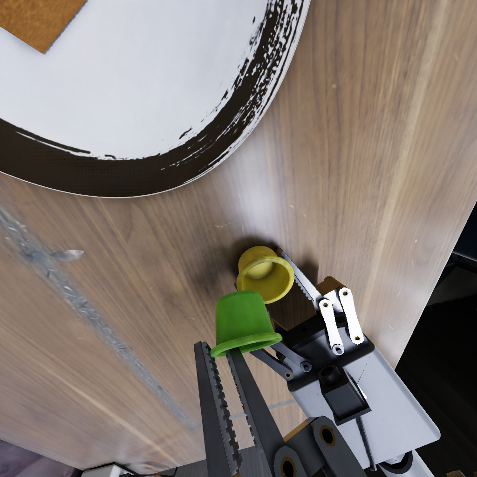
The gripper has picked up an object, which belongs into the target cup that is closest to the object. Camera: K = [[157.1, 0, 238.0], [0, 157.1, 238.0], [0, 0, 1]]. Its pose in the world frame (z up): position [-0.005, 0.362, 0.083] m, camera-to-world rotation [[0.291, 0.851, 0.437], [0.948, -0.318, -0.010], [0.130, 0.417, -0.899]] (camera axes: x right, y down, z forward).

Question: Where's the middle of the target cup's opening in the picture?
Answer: (266, 283)
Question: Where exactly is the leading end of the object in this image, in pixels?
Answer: (238, 299)
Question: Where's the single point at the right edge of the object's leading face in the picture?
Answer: (259, 294)
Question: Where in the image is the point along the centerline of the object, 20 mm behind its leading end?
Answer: (243, 326)
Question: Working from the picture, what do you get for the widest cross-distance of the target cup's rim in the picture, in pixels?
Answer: 49
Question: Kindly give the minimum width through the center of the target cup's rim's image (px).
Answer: 37
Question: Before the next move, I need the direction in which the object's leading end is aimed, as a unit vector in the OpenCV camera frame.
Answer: [-0.18, -0.74, 0.65]
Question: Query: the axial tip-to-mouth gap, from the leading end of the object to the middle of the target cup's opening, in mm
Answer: 13
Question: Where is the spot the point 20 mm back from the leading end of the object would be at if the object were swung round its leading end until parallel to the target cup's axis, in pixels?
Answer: (241, 321)
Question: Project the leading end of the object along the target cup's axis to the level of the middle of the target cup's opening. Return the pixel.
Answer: (236, 288)
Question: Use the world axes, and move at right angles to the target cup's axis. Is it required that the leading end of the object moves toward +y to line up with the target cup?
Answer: Yes
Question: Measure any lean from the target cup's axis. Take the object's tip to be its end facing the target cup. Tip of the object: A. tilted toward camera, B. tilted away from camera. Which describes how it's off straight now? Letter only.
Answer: A
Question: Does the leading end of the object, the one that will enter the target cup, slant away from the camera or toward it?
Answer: toward
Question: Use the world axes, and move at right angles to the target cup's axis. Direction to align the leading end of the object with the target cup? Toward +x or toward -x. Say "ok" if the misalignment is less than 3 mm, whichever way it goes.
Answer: +x
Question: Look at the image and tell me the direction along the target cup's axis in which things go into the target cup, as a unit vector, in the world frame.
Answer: [0.00, 0.00, -1.00]
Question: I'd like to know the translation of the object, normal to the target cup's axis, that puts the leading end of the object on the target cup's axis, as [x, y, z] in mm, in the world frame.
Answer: [4.9, 27.7, 0.0]
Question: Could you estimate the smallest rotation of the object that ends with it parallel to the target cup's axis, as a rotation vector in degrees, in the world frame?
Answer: [-3, -24, 0]
